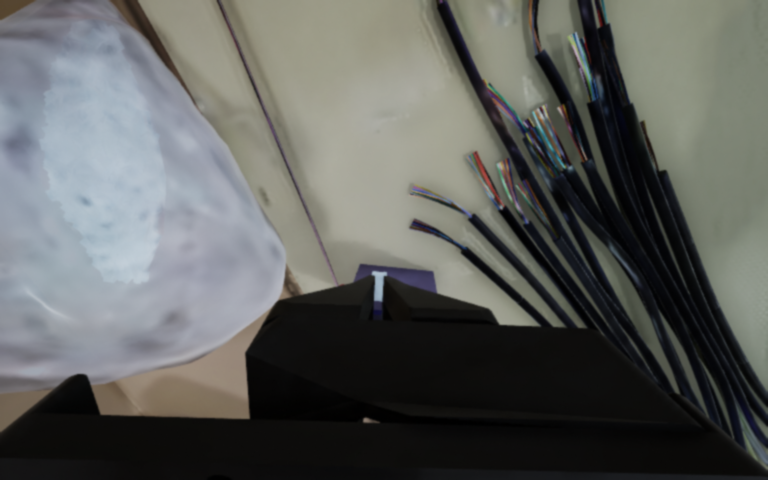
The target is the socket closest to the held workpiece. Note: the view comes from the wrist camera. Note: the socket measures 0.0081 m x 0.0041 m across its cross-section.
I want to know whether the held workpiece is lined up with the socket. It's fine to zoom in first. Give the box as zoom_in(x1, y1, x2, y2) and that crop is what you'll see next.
zoom_in(340, 240, 440, 340)
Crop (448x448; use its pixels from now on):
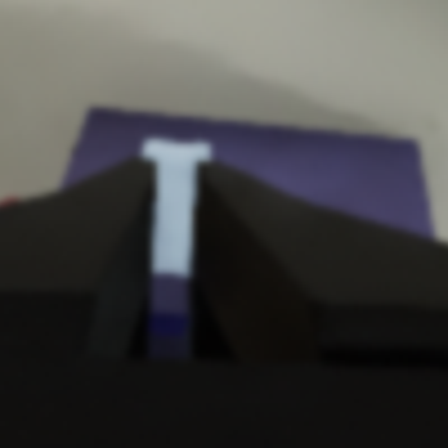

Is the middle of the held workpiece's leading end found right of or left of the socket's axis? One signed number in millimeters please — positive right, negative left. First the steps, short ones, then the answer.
Leading end at (170,271), socket at (148,322)
Gap along the axis ≈ 7.1 mm
Pushed straight in, it lands at (165,331)
Its miss has a component of 17.6 px right
Scale that way ≈ 9.59 px/mm
Offset = 17.6 / 9.59 = 1.8 mm
Final answer: +1.8
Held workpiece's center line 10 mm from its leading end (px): (177,182)
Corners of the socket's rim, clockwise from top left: (113,307), (188,315), (185,336), (108,328)
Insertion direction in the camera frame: [-0.08, 0.94, 0.32]
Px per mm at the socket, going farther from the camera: 5.2
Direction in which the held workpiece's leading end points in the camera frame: [-0.08, 0.95, 0.32]
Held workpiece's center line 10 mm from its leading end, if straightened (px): (177,183)
